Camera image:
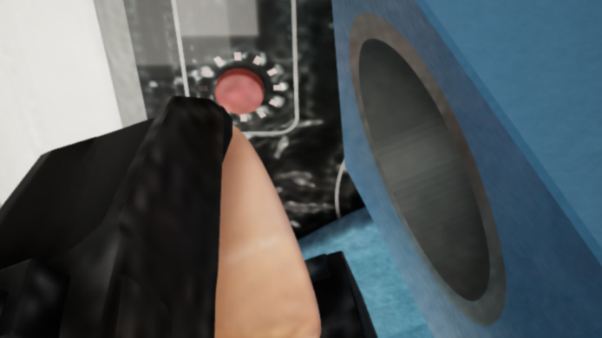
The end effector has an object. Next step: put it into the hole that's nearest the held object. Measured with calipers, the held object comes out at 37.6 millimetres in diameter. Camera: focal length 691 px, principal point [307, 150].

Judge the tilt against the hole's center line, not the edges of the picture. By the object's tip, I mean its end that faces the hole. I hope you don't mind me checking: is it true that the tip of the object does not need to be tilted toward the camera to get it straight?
No
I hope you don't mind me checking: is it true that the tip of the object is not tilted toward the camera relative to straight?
Yes
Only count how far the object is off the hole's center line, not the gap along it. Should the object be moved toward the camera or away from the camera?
toward the camera
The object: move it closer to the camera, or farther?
Closer
